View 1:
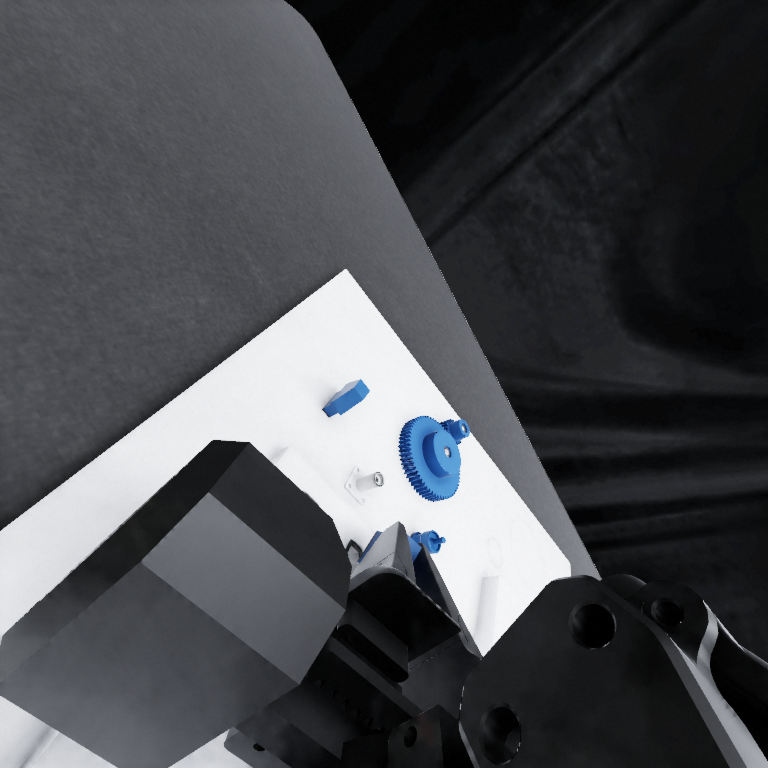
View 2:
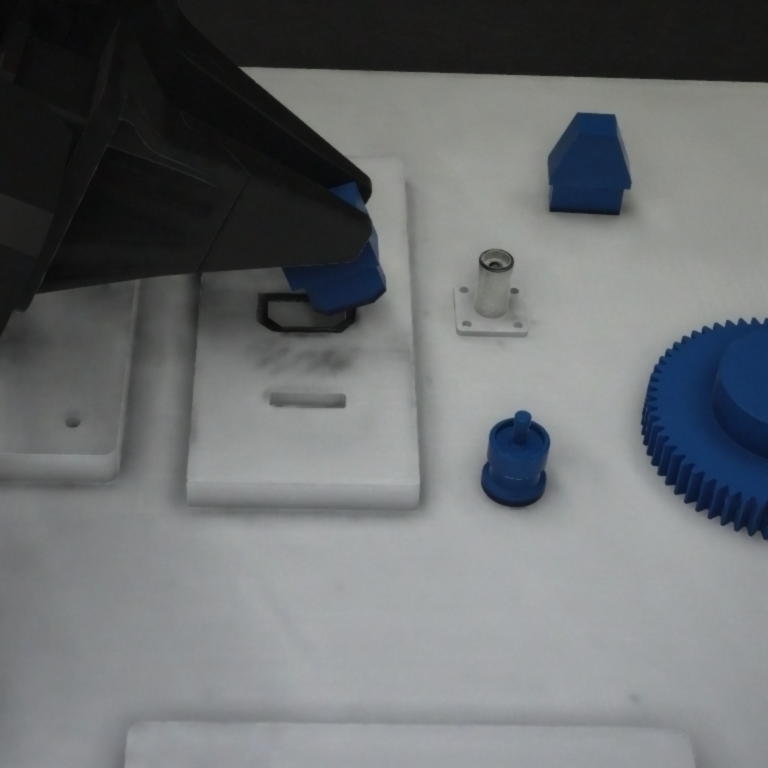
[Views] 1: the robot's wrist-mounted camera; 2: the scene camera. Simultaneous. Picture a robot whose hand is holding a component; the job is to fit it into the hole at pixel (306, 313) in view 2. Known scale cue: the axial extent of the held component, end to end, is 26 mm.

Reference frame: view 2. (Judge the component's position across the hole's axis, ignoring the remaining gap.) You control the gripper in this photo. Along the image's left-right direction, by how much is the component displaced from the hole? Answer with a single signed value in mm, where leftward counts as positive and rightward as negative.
-10 mm
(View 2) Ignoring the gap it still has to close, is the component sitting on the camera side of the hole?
Yes
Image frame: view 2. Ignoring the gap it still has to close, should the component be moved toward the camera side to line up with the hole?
No
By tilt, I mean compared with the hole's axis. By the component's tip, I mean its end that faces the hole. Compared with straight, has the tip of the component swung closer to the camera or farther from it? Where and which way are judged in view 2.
closer
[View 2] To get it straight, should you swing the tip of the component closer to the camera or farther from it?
farther
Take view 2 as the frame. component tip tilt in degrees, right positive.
21.7
